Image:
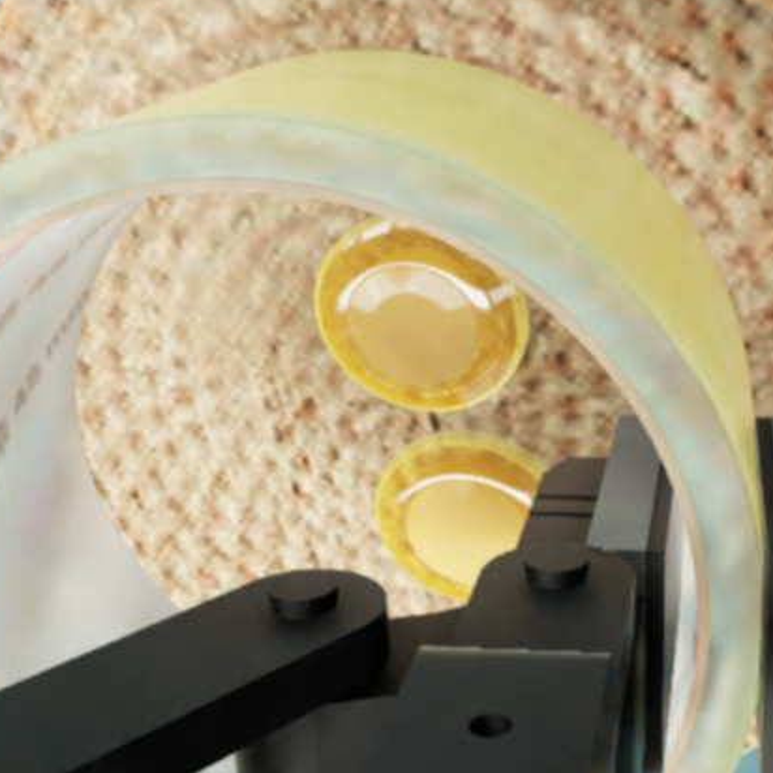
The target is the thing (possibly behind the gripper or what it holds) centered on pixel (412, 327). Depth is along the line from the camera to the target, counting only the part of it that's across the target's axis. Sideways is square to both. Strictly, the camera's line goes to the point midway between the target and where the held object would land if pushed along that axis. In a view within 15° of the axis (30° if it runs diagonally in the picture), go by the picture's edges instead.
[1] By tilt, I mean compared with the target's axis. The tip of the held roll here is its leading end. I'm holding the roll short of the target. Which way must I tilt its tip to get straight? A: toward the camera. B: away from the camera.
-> A
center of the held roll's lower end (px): (388, 418)
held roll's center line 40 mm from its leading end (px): (302, 556)
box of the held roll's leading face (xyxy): [26, 52, 749, 736]
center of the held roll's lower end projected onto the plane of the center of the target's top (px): (441, 331)
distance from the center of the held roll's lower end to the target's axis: 4 mm
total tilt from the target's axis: 14°
